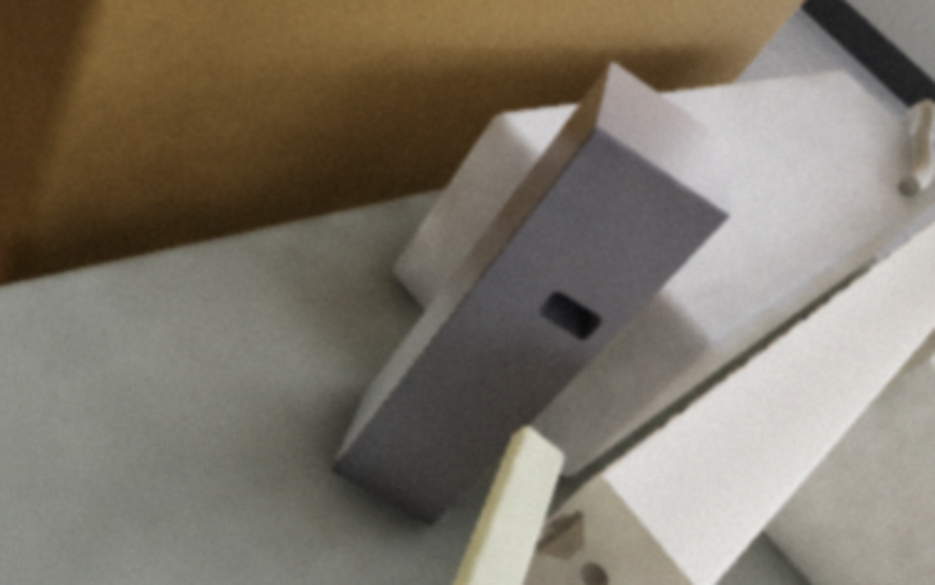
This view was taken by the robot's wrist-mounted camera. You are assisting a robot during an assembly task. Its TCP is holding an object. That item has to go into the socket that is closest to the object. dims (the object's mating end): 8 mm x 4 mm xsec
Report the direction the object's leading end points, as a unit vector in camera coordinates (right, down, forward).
[0.30, -0.61, 0.73]
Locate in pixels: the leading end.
(539, 443)
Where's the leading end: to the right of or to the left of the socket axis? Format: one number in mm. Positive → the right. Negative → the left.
-1
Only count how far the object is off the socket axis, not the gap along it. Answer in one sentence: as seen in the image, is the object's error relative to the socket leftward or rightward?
Its error is leftward.
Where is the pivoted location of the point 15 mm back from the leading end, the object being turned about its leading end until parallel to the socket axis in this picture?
(523, 519)
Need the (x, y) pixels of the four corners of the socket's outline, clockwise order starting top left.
(556, 289), (605, 319), (584, 342), (536, 312)
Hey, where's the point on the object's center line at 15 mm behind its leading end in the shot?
(511, 520)
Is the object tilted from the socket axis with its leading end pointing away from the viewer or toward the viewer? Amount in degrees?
toward, 3 degrees
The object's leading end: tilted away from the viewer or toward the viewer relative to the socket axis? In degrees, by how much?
toward, 3 degrees
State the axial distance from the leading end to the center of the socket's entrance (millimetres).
32 mm
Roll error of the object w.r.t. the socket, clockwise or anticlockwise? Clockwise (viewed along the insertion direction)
clockwise
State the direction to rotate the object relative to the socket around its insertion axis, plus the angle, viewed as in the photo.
counterclockwise, 7°
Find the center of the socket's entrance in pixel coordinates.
(570, 316)
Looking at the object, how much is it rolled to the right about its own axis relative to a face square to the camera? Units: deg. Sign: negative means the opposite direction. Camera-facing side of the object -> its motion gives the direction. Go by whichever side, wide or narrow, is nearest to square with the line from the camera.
+26
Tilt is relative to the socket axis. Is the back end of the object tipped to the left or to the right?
left
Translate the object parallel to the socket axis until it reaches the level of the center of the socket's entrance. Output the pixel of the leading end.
(565, 319)
